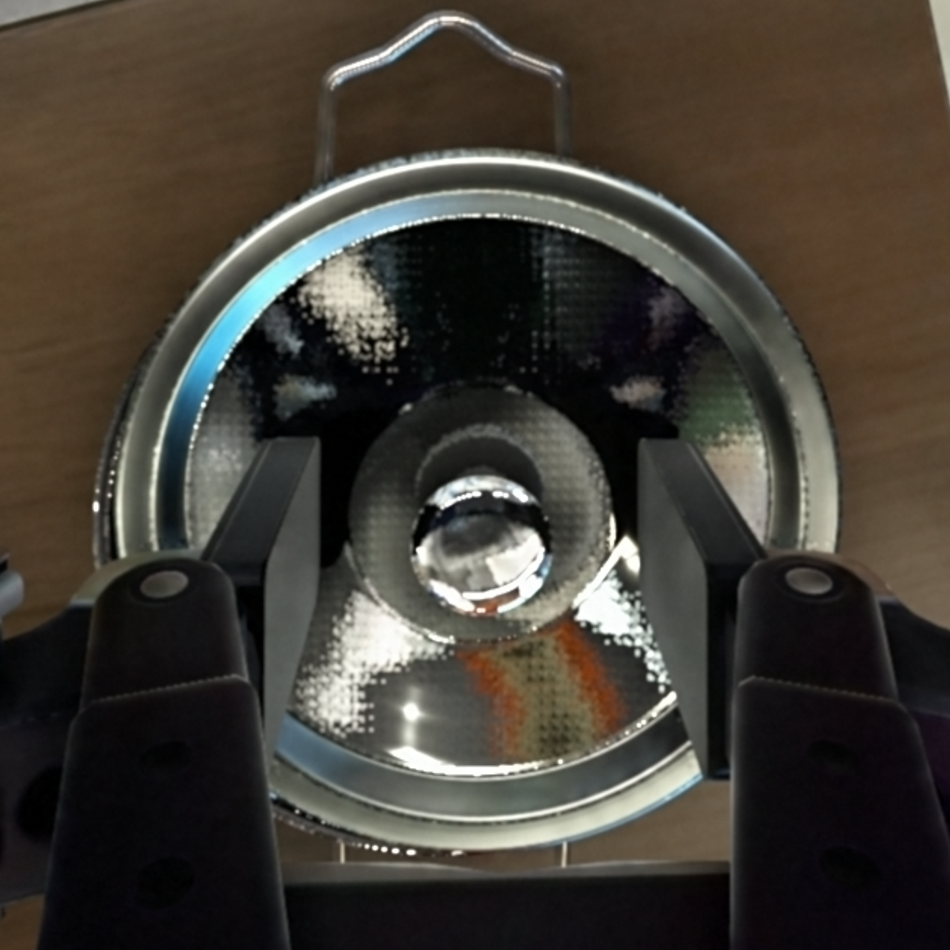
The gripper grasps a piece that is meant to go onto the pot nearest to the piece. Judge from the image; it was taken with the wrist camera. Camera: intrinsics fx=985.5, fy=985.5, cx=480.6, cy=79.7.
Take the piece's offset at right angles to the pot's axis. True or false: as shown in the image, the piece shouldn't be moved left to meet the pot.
False
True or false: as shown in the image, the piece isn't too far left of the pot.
True
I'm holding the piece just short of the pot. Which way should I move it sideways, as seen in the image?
Left.
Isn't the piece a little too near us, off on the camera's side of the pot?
Yes
